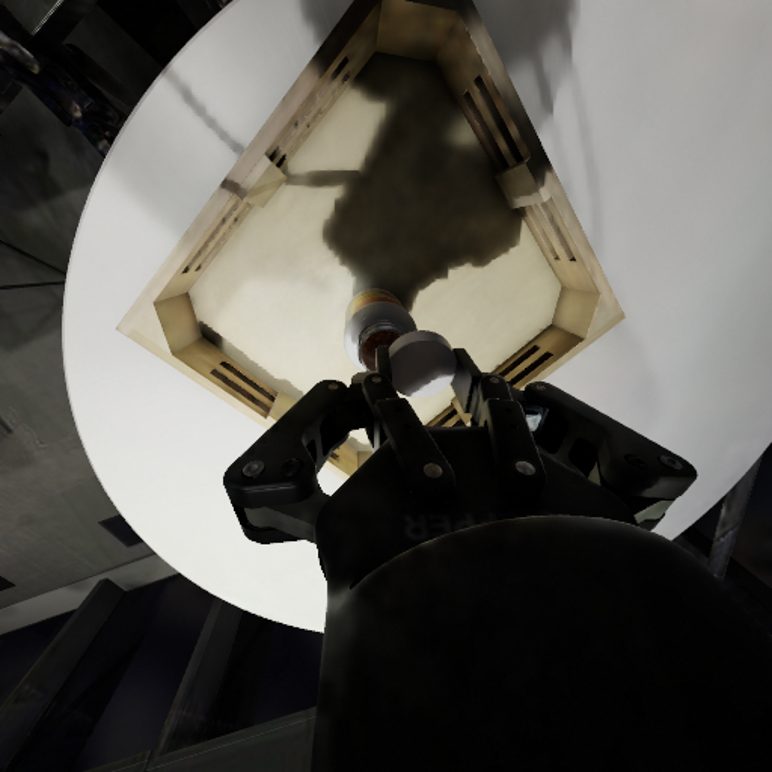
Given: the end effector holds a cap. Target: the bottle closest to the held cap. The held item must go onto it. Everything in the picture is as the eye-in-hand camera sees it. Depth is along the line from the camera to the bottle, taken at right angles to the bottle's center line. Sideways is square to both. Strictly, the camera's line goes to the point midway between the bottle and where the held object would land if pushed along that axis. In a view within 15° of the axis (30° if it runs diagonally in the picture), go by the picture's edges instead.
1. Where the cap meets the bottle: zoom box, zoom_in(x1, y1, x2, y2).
zoom_in(320, 260, 520, 460)
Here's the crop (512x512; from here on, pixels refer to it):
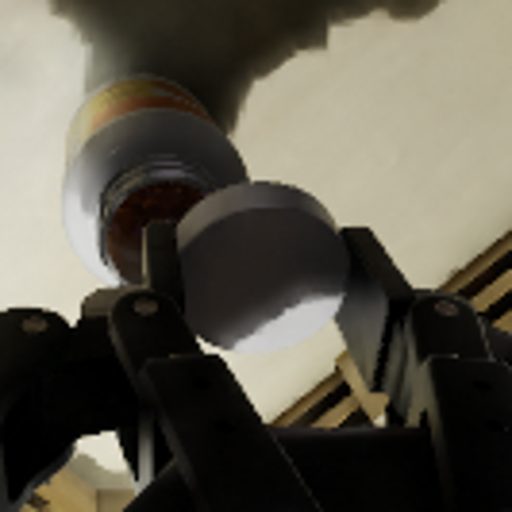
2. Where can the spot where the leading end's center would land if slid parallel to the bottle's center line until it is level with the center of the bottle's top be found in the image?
(235, 226)
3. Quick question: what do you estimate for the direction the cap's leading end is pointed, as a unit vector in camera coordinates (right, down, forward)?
[-0.04, -0.62, 0.78]
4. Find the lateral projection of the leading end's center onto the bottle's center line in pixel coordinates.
(177, 274)
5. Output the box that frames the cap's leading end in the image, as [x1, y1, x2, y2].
[167, 180, 340, 326]
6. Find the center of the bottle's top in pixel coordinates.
(167, 240)
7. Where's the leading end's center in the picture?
(253, 258)
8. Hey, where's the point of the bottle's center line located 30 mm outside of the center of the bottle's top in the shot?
(181, 287)
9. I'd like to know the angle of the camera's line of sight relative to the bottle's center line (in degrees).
21 degrees
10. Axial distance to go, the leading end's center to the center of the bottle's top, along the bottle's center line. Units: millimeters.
Hard to tell at this size: about 8 to 28 mm. A closer look would settle it.
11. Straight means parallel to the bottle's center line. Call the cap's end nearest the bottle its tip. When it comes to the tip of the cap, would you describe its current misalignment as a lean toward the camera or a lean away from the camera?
Toward
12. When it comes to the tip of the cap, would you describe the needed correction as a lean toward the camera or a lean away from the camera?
Away
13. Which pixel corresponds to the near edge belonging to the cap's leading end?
(224, 187)
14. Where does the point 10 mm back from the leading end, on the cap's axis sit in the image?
(259, 283)
